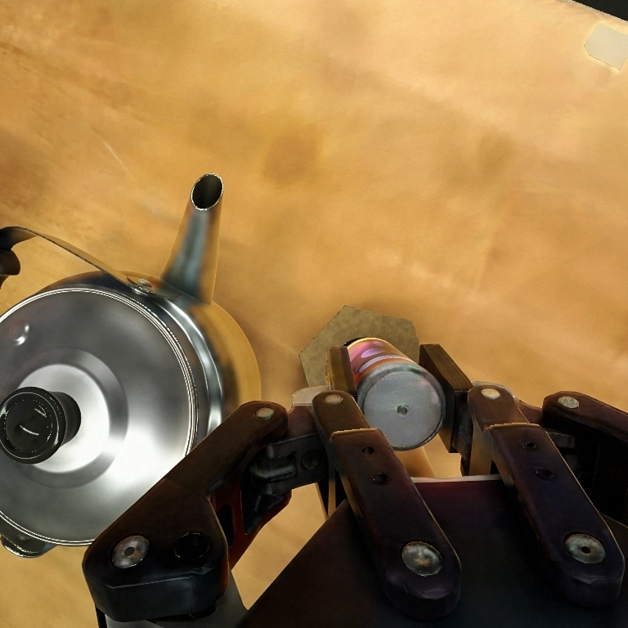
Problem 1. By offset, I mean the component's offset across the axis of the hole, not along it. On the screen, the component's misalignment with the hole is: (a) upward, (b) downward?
(a) upward
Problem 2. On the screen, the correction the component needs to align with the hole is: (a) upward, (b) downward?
(b) downward
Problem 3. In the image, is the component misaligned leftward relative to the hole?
No
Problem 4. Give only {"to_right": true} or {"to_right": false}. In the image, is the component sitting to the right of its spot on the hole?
{"to_right": true}
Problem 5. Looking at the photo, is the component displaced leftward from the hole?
No
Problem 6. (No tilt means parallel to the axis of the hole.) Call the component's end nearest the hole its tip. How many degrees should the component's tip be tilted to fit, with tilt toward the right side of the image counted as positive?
8°
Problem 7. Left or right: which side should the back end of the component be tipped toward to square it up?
Left
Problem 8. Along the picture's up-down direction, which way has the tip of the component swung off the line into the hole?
Upward
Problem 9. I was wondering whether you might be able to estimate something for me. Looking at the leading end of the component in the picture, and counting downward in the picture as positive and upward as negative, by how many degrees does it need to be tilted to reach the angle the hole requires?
+9°
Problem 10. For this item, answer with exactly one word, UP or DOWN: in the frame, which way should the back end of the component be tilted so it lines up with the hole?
UP
